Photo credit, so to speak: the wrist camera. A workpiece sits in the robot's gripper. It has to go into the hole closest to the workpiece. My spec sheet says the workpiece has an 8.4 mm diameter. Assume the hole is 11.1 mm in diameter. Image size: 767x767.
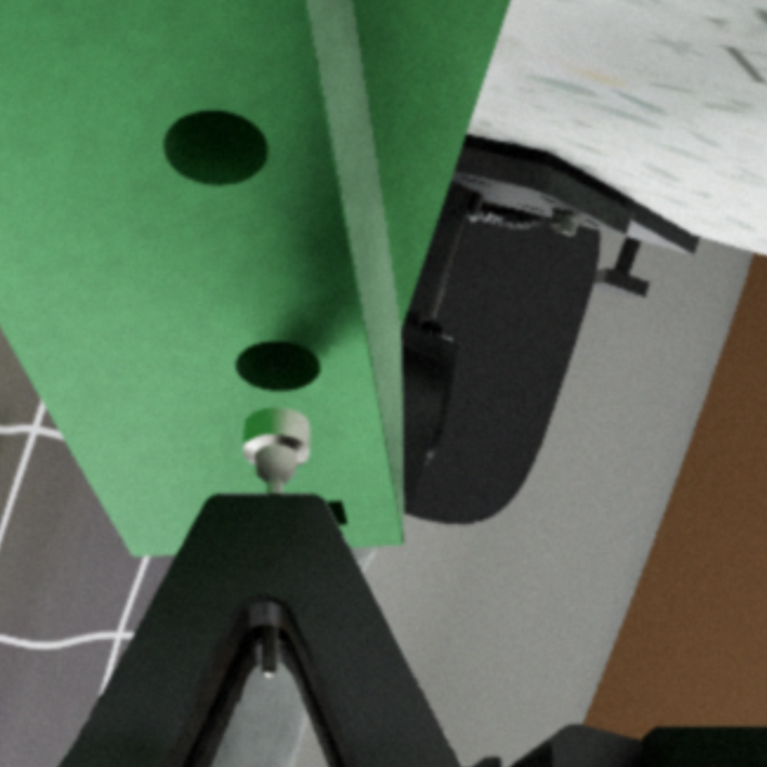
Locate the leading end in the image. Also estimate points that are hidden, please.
[277, 426]
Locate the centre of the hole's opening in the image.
[277, 367]
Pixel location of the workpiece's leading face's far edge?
[276, 443]
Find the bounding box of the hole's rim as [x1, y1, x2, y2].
[235, 341, 320, 391]
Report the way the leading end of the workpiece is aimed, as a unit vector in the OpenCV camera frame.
[0.00, -0.85, 0.52]
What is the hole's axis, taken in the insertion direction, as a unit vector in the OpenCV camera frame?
[0.02, -0.85, 0.52]
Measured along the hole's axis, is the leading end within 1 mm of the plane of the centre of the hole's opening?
No
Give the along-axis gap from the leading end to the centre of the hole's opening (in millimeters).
8.2 mm
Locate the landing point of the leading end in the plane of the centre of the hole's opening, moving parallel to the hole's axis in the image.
[279, 374]
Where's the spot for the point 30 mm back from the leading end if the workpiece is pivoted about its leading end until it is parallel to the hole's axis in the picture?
[266, 643]
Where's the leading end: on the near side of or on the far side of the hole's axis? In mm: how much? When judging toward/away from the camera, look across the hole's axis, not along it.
Far side, 1.6 mm
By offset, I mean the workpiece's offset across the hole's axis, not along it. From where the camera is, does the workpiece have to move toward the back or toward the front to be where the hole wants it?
front
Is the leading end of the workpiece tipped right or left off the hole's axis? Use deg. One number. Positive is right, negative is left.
-1
